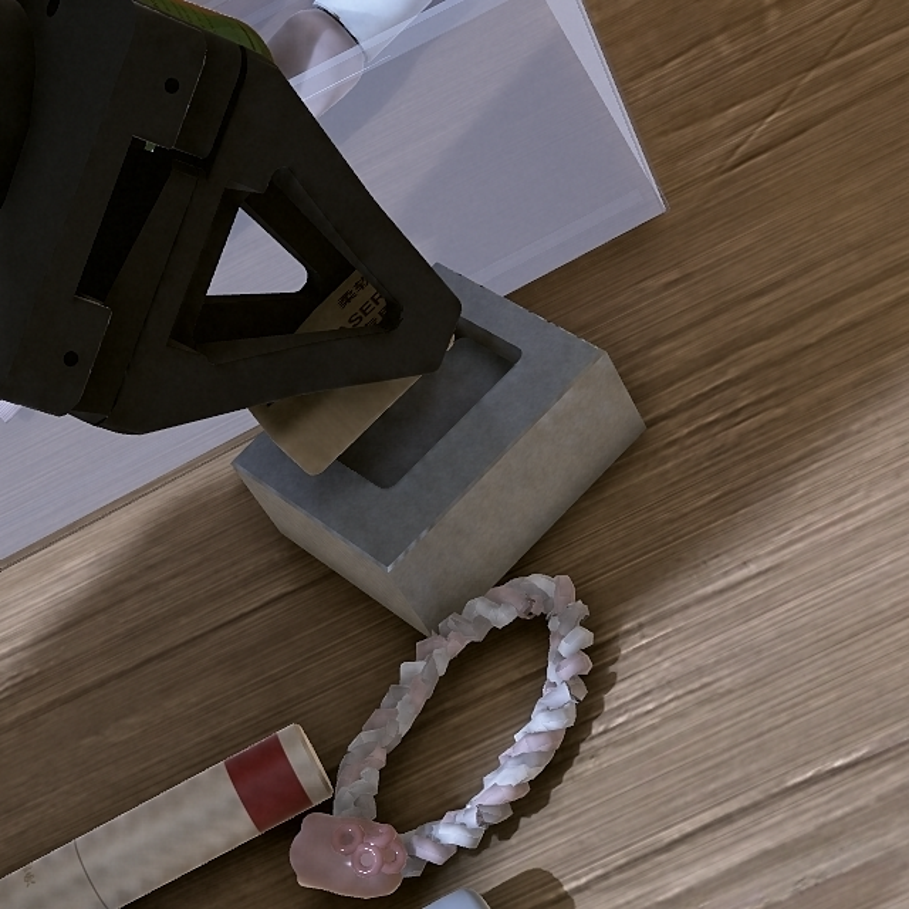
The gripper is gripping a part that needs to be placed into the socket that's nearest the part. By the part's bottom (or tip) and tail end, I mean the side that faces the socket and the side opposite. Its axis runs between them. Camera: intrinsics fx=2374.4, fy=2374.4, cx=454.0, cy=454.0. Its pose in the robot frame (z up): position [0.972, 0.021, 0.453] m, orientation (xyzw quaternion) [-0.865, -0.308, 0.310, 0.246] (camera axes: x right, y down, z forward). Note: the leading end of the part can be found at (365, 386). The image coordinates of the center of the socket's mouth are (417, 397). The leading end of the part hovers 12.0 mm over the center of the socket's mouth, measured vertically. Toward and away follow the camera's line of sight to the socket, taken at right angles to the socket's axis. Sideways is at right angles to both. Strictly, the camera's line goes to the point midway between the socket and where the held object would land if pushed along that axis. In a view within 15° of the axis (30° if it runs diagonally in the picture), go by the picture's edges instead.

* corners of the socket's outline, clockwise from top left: (309, 442), (446, 307), (527, 352), (387, 492)
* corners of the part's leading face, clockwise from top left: (273, 428), (413, 293), (461, 341), (316, 482)
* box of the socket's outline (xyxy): [309, 307, 527, 492]
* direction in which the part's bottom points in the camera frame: [0.58, 0.58, 0.58]
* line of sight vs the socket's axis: 48 degrees
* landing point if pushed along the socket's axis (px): (390, 424)
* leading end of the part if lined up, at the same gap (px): (393, 358)

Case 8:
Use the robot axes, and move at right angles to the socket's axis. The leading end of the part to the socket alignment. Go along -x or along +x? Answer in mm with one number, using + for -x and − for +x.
0.0

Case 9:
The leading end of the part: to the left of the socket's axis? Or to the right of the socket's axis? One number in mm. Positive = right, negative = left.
-7.4

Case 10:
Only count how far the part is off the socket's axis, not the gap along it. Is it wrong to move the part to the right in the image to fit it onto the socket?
No

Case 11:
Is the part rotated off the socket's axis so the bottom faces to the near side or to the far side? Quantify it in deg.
near side, 8 degrees

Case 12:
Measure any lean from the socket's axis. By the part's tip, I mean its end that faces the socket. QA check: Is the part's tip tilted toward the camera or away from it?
The tip is tilted 8° toward the camera.

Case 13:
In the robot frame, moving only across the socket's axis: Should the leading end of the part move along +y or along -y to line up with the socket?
+y

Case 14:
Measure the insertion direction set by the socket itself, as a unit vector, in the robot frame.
[0.00, 0.00, -1.00]

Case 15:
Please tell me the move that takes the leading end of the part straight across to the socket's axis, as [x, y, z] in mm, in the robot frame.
[0.0, 7.8, 0.0]

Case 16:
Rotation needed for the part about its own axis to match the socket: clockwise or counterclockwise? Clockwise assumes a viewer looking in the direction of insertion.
counterclockwise

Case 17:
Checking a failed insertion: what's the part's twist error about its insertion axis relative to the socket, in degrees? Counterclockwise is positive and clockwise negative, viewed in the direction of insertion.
-12°

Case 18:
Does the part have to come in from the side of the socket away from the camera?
No

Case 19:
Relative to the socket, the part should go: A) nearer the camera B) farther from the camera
B

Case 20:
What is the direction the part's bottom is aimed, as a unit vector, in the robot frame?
[0.18, 0.13, -0.97]

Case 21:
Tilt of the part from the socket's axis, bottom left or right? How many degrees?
right, 11 degrees
